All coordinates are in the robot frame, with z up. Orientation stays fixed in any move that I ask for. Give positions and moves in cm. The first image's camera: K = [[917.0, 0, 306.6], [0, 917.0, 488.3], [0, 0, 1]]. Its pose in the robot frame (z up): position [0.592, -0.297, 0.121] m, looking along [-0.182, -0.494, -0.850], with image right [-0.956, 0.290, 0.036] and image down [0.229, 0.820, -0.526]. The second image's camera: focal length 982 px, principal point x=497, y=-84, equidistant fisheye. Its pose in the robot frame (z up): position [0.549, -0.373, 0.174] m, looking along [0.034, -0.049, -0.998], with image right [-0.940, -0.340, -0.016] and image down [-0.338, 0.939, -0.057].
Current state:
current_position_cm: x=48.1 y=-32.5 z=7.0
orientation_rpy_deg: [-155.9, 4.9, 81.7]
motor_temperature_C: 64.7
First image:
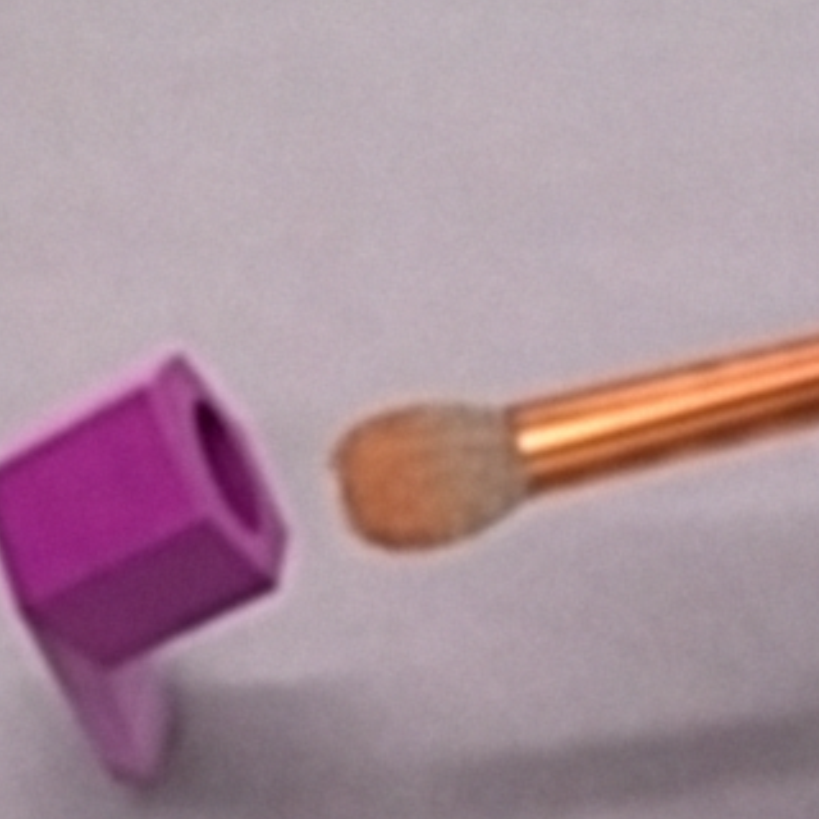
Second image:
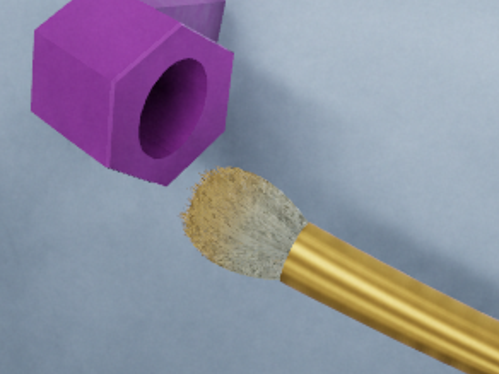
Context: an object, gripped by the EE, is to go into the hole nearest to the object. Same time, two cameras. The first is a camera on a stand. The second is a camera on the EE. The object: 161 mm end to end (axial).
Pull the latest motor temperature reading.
64.7 C
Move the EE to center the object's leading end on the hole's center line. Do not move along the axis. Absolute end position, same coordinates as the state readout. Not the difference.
x=48.0 y=-33.3 z=6.9
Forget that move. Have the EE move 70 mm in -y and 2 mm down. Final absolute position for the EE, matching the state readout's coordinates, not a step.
x=48.1 y=-39.5 z=6.8
